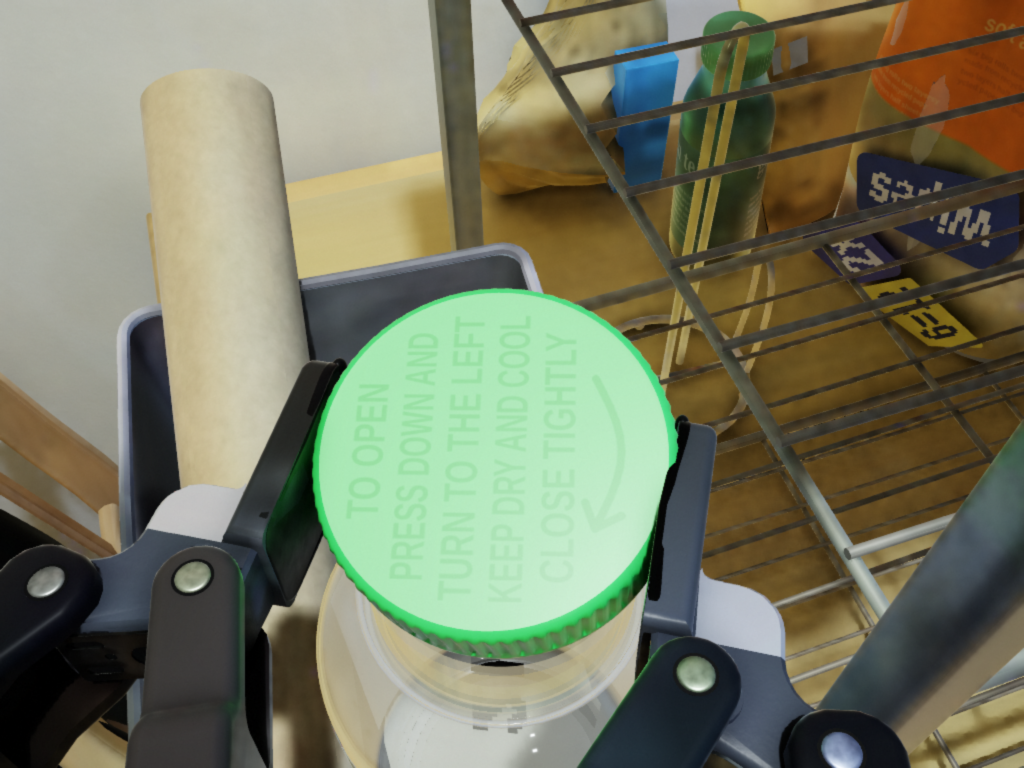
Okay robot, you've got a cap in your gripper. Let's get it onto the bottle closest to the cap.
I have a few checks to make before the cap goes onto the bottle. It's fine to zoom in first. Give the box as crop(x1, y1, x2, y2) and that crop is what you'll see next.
crop(290, 178, 880, 768)
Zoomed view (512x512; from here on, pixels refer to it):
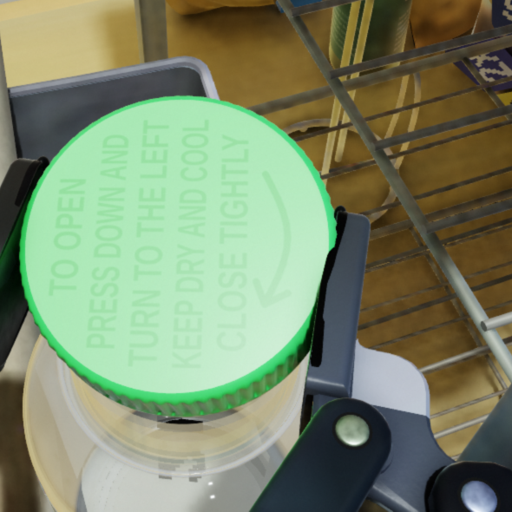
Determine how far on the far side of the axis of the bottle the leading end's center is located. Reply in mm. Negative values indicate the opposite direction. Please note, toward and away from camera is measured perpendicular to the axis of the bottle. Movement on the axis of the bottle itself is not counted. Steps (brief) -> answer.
Leading end at (184, 261), bottle at (184, 309)
Gap along the axis ≈ 9.2 mm
Pushed straight on, it lands at (184, 284)
Its miss has a component of 25.0 px away from the camera
Scale that way ≈ 4.33 px/mm
Offset = 25.0 / 4.33 = 5.8 mm
Answer: 5.8
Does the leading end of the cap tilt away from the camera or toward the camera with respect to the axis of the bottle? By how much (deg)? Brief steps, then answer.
If it were straight, the cap would be seen about 31° from end-on
It's seen about 16° from end-on
Its tail end leans 31 - 16 = 15° toward the camera, so its leading end points away from the camera
Answer: away, 15°
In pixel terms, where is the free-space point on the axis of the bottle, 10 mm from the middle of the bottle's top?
(183, 285)
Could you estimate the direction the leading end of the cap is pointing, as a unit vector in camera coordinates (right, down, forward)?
[0.09, 0.36, 0.93]
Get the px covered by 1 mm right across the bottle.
4.9
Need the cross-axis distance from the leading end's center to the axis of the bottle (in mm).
5.8 mm
